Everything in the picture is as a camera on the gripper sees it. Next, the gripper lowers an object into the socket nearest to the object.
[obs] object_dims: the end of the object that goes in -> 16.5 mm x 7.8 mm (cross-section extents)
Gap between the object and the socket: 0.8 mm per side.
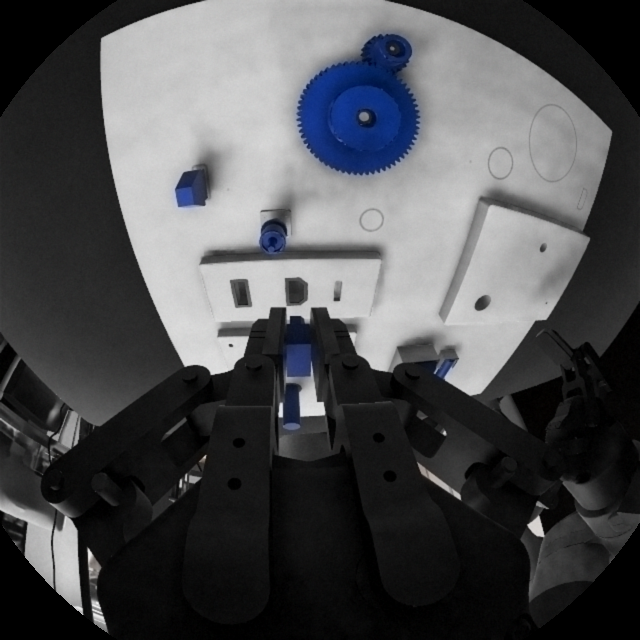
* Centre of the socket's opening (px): (296, 292)
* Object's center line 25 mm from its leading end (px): (298, 360)
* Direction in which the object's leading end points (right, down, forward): [-0.10, -0.57, 0.81]
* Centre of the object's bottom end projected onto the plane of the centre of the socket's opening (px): (295, 287)
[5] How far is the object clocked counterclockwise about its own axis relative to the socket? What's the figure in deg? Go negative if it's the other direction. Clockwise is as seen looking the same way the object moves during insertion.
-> -1.6
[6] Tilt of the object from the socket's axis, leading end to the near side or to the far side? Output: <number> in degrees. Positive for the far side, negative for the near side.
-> +8.1
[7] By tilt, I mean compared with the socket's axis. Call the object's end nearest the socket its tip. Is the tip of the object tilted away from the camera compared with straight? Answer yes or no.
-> yes
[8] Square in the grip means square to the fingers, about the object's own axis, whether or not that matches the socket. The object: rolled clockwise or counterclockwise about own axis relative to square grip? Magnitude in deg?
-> Counterclockwise, 0.1°
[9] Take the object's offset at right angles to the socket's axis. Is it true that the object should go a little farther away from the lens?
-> Yes
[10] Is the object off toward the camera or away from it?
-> toward
